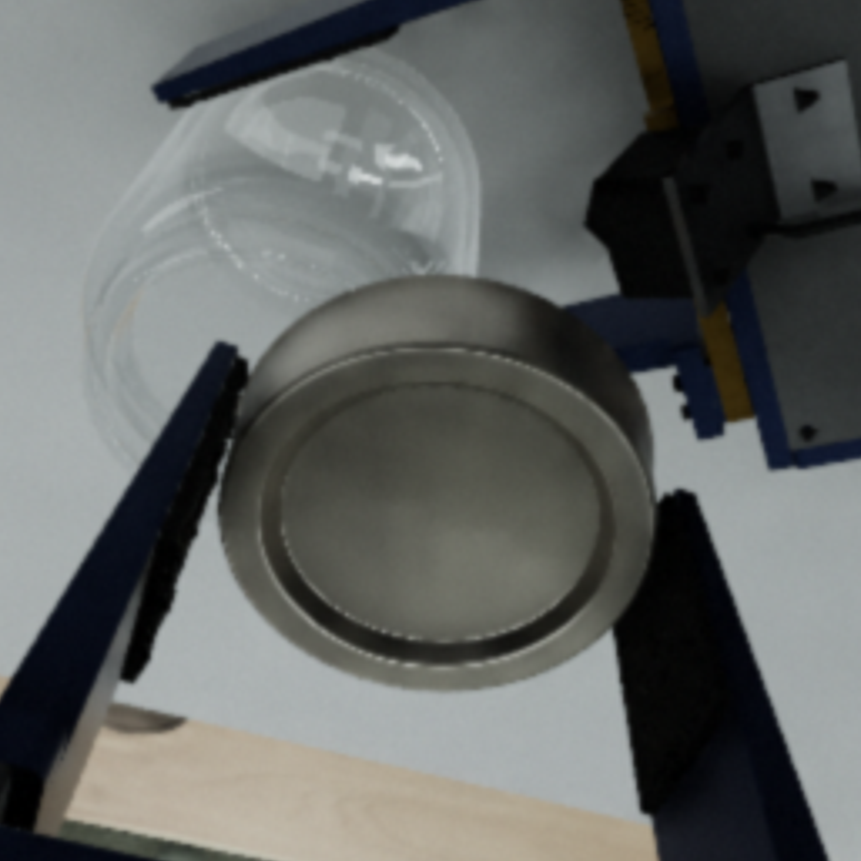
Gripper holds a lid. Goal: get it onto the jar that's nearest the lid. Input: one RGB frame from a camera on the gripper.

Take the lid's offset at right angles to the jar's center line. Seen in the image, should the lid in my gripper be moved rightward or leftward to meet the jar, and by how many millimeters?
Leftward, 34 mm

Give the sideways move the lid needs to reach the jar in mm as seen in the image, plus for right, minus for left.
-34 mm

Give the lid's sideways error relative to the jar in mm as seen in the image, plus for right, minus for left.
+34 mm

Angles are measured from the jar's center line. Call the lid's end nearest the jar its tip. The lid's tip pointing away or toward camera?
away

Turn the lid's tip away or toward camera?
toward

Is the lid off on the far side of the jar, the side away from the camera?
Yes

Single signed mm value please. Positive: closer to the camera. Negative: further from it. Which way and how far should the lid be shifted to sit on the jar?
1

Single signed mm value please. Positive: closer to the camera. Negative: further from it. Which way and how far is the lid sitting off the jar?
-1
